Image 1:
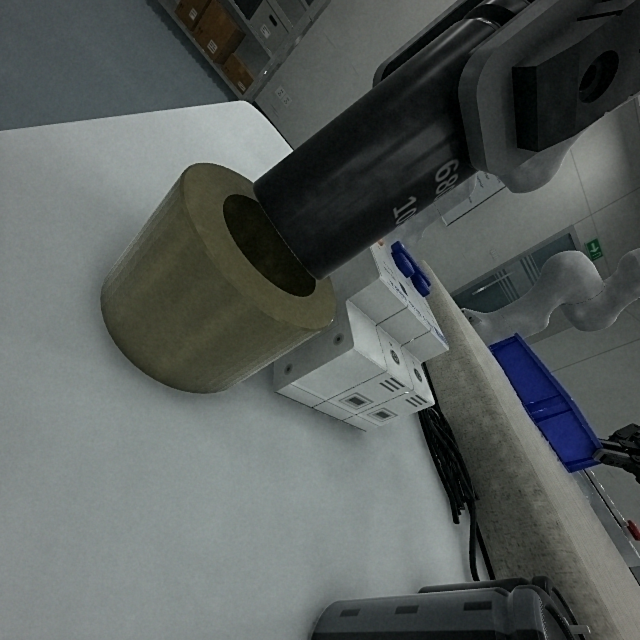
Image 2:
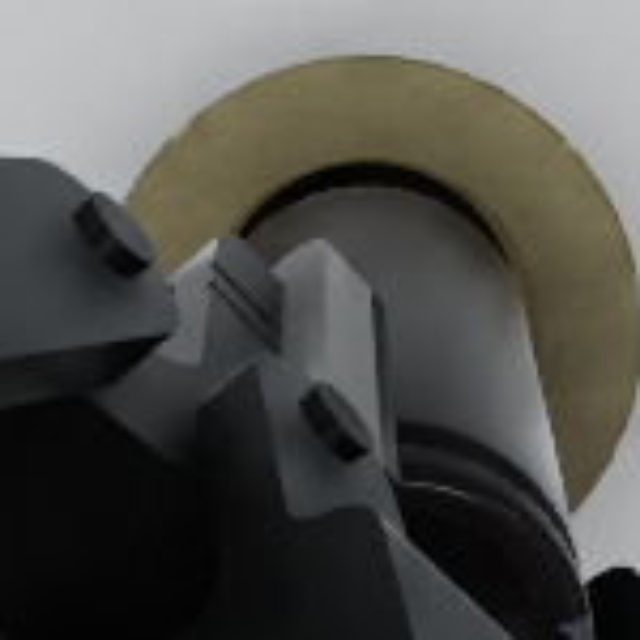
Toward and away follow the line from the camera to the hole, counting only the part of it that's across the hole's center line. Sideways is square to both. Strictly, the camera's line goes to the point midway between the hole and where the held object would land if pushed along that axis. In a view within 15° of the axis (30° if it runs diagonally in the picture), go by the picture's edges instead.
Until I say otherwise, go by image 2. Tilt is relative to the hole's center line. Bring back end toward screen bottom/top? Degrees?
Toward screen top, 18°
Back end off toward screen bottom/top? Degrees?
Toward screen bottom, 18°
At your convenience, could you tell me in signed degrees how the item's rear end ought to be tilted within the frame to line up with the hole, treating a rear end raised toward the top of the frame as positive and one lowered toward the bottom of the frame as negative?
+18°
